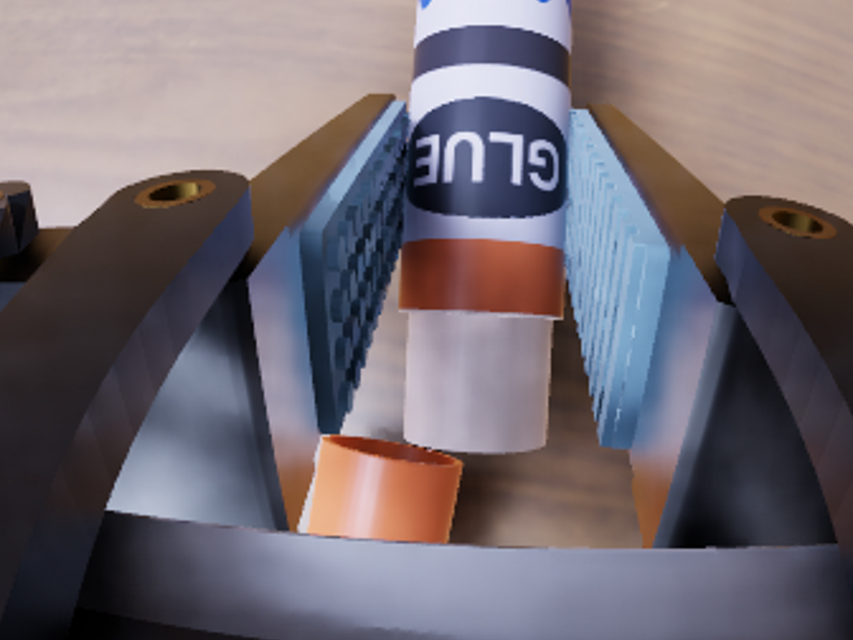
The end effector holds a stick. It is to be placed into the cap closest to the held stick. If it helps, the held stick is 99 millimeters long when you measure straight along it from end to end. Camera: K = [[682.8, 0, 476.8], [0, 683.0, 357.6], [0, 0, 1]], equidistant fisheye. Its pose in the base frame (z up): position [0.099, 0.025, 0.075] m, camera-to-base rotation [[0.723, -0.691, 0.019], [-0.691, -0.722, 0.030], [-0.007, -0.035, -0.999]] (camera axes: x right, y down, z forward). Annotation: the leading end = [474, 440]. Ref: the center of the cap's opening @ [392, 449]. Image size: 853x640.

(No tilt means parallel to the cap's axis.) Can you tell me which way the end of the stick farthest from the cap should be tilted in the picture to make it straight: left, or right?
Right
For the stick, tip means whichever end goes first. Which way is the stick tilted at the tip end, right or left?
Right
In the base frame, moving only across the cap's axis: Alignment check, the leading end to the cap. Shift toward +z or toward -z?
-z
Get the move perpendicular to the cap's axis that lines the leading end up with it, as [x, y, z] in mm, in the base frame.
[-8.3, 11.6, -13.3]
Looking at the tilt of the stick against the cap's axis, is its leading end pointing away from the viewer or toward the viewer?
Away
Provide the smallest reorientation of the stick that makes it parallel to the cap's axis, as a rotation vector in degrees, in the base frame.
[-3, 4, -8]
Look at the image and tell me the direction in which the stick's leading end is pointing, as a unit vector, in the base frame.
[-0.72, -0.69, -0.08]
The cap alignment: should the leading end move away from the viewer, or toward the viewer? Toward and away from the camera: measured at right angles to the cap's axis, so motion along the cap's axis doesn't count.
Away
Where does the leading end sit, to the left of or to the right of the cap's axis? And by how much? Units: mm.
13.5 mm right
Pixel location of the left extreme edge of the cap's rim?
[329, 437]
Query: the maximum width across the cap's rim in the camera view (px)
128
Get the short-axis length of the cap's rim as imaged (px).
15
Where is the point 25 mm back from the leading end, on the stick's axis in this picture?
[482, 284]
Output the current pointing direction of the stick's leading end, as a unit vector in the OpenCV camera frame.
[-0.05, 1.00, 0.05]
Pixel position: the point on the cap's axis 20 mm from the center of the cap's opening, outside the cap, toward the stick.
[413, 341]
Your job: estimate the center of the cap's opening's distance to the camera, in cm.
12.5 cm
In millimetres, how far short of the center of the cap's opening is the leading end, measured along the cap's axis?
5.8 mm
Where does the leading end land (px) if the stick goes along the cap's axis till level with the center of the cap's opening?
[468, 474]
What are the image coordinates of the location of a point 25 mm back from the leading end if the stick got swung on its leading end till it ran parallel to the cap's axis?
[503, 287]
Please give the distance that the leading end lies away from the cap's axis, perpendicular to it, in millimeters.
19.5
